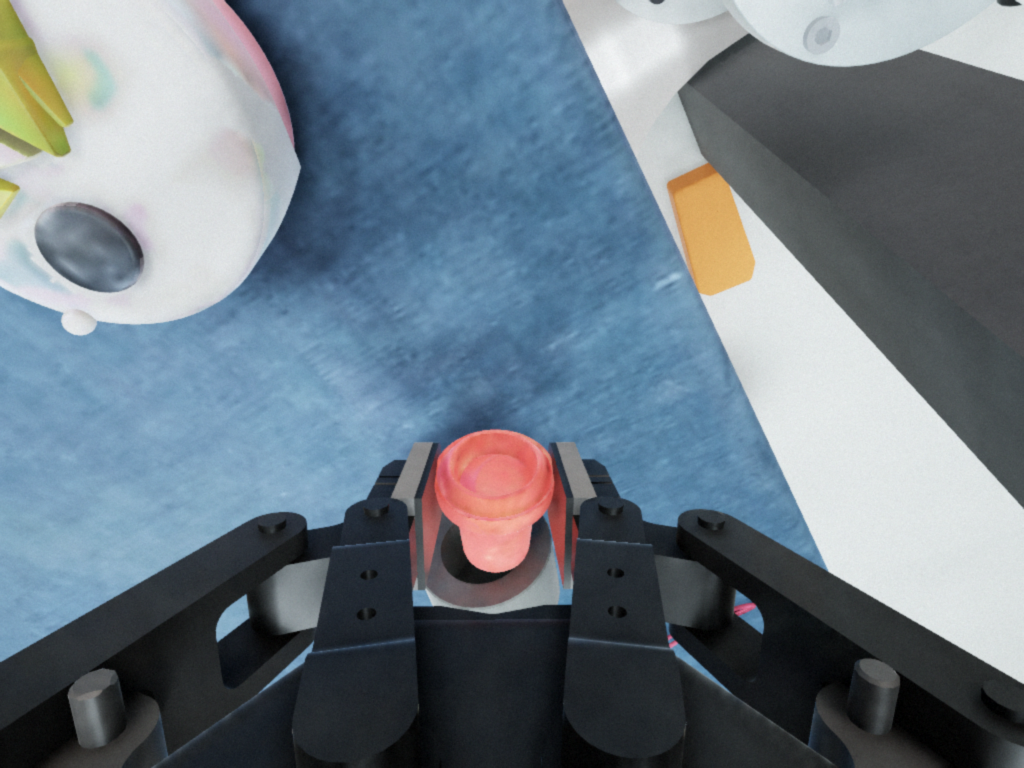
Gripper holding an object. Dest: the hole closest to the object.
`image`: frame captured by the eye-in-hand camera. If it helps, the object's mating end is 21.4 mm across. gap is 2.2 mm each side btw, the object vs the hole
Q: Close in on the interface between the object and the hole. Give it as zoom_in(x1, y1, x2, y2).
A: zoom_in(390, 400, 640, 650)
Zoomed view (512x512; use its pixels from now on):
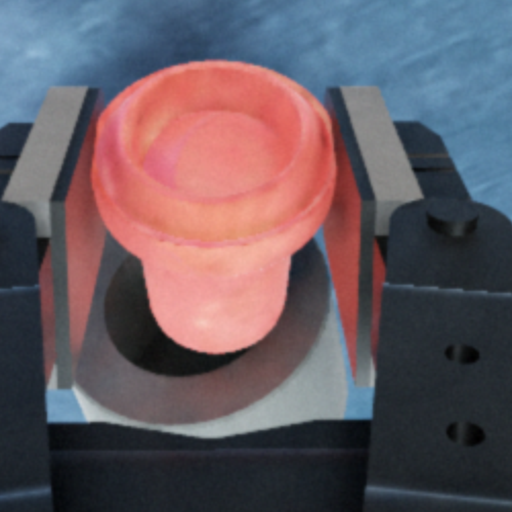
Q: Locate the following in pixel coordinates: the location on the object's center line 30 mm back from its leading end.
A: (214, 157)
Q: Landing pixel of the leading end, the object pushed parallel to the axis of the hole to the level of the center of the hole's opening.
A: (221, 313)
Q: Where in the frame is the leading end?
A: (217, 300)
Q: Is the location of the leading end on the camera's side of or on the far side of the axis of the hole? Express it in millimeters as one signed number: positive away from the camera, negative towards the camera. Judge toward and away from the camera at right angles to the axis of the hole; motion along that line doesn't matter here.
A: -4.5
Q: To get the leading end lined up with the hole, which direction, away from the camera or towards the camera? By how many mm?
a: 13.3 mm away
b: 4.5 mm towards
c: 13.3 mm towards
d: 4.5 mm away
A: d
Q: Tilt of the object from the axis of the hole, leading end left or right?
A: Left
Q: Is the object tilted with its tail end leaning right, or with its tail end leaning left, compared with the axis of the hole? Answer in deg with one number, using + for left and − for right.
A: -8.4
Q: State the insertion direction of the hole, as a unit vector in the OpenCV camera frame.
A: [0.15, 0.76, 0.63]
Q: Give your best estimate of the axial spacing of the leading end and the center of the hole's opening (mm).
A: 3.2 mm
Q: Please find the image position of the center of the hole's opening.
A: (190, 296)
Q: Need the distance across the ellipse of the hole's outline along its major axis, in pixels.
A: 179 px
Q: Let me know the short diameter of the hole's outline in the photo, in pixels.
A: 146 px
